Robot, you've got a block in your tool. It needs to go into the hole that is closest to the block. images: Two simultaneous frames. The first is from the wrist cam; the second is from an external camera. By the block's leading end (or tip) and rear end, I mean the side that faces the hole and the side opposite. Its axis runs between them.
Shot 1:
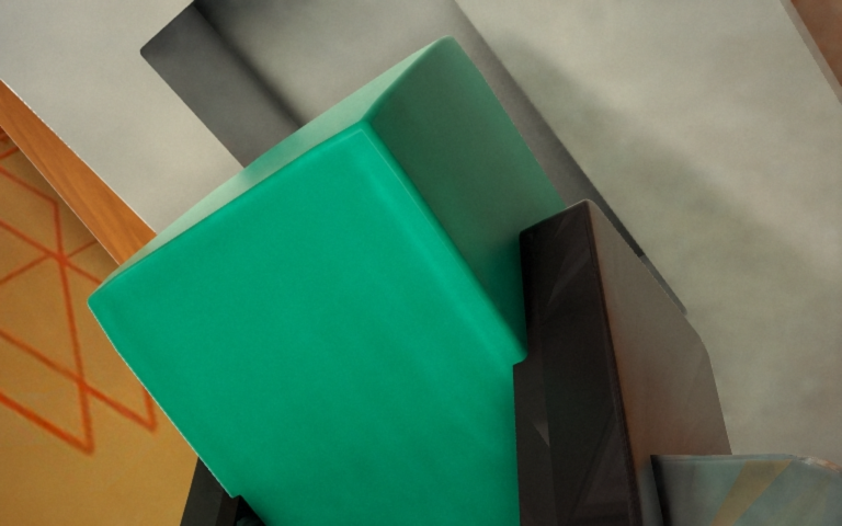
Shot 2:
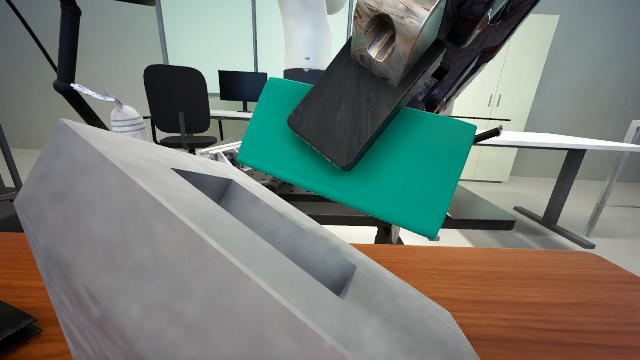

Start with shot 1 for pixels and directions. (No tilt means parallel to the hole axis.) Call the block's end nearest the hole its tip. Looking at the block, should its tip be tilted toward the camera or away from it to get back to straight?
toward
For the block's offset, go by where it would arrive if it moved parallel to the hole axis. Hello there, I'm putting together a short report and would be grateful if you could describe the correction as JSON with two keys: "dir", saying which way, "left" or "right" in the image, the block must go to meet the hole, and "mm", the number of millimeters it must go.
{"dir": "left", "mm": 10.9}
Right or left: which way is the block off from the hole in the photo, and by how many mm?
Right, 10.9 mm
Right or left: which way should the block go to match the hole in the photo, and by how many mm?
Left, 10.9 mm
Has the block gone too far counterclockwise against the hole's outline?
No
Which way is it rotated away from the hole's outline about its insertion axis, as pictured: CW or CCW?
CW
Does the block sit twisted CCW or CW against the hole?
It sits twisted 1.9° CW.
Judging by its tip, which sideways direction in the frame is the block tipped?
Right
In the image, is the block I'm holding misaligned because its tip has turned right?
Yes
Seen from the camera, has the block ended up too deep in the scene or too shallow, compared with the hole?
Too deep
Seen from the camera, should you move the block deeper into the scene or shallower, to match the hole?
Shallower
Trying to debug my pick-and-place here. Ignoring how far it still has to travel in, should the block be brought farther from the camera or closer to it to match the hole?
Closer
